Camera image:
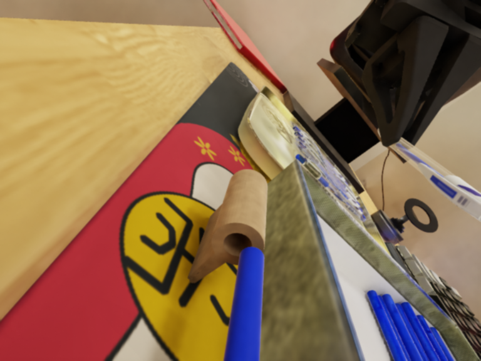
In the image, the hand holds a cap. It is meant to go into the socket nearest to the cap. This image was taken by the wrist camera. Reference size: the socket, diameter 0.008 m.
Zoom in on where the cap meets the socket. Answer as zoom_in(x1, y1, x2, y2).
zoom_in(180, 181, 360, 361)
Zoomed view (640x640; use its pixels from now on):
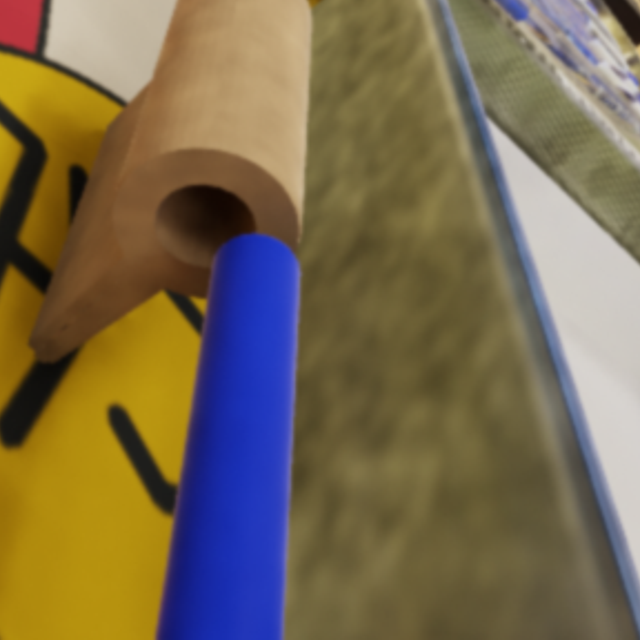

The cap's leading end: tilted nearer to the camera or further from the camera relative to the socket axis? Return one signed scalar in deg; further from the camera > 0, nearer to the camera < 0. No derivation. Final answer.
-3

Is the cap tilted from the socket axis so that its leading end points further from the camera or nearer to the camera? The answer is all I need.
nearer

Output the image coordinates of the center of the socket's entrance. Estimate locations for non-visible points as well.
(205, 226)

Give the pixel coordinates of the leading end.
(256, 264)

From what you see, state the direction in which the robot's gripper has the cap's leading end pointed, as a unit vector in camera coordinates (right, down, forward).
[0.11, -0.48, 0.87]

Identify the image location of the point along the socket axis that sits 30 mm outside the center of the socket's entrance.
(136, 601)

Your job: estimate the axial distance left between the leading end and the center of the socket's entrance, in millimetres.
3.6 mm

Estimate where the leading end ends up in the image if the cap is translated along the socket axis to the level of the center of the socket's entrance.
(259, 233)

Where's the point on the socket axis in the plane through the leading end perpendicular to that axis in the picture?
(199, 257)

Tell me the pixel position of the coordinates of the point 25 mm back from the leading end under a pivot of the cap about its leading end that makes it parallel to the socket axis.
(222, 587)

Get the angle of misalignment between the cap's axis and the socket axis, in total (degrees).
3 deg
